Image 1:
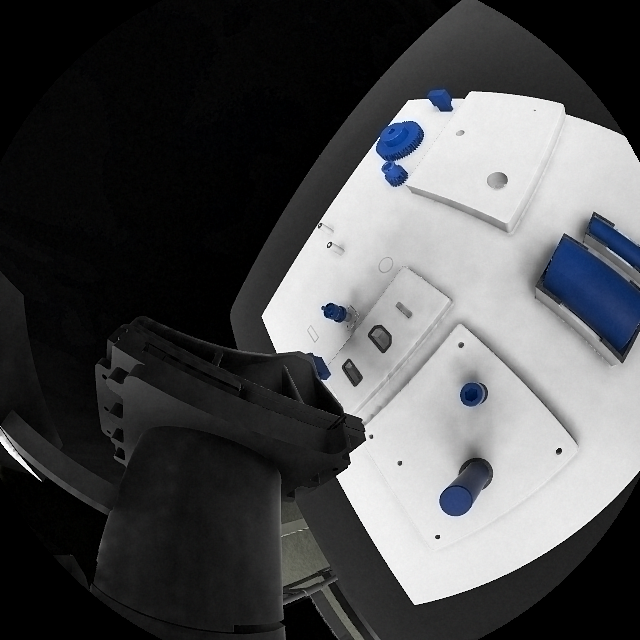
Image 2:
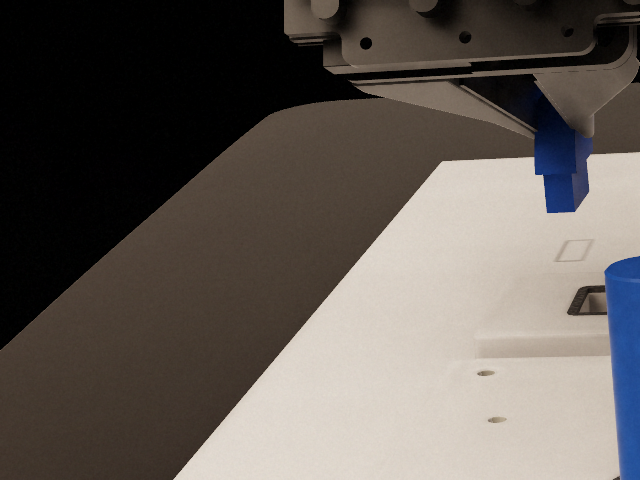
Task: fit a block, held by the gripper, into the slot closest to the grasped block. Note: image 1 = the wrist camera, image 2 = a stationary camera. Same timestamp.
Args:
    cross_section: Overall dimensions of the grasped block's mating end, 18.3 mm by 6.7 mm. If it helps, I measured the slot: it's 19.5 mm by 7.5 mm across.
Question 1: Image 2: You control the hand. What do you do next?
Twist the block 3 degrees anticlockwise, as seen from its back end. Move the block 5.0 mm to the right and 8.4 mm toward the viewer. Then guide it straight in.
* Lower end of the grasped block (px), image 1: (323, 368)
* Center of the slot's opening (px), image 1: (351, 372)
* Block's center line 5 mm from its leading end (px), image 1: (319, 367)
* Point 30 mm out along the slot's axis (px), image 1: (324, 368)
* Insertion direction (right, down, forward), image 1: [0.73, 0.24, 0.63]
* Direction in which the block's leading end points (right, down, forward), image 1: [0.73, 0.23, 0.64]
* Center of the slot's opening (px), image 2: (597, 299)
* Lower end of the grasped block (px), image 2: (568, 202)
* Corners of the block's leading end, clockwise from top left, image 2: (562, 192), (589, 191), (574, 212), (546, 213)
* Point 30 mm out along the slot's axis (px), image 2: (588, 175)
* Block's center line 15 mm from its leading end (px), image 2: (562, 140)
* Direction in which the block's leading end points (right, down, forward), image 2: [0.12, 0.96, 0.26]
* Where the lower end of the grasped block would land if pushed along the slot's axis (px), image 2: (575, 291)
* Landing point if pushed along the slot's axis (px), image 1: (342, 371)
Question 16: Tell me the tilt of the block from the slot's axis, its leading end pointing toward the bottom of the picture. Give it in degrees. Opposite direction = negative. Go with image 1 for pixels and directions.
-1
